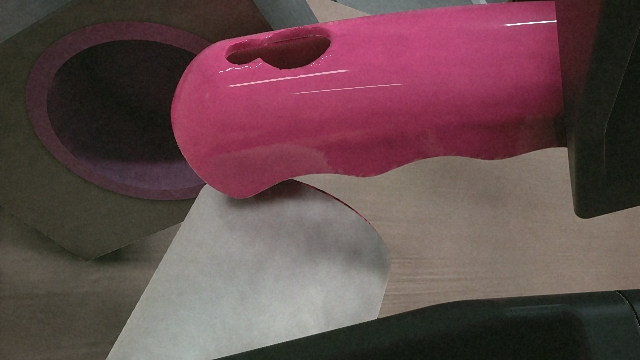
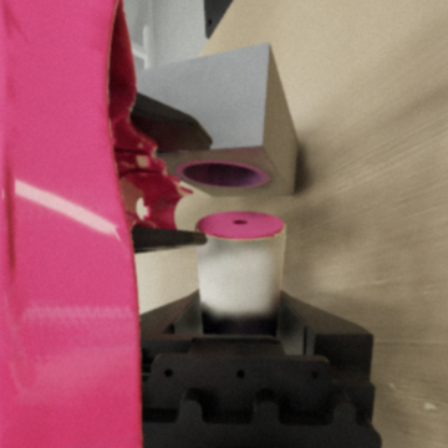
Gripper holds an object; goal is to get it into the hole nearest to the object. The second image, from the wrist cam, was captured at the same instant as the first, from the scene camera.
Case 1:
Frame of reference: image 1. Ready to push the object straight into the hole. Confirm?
Not yet. Tilt the object's tail end 21° to the right and 11° toward the viewer, pivoting on its leading end. Move the object 32.9 mm to the left and 1.7 mm toward the viewer. Then push it straight in.
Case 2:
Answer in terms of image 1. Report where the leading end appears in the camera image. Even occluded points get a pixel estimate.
[294, 234]
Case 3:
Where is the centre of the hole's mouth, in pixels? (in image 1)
[152, 124]
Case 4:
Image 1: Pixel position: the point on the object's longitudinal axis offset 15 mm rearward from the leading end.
[268, 296]
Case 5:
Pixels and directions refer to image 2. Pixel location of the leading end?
[240, 221]
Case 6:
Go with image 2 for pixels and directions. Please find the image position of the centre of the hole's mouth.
[222, 176]
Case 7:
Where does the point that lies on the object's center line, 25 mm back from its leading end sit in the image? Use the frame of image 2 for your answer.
[240, 269]
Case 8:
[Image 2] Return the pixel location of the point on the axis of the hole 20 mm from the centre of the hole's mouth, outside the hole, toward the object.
[220, 211]
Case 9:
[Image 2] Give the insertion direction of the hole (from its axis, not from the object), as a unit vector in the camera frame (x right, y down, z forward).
[0.07, -0.99, -0.09]
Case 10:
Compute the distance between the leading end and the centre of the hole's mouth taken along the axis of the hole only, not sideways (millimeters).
28.4
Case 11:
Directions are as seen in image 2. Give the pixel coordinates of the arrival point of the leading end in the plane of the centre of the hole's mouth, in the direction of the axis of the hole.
[244, 159]
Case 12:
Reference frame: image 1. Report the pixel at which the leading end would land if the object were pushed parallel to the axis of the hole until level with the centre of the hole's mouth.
[290, 141]
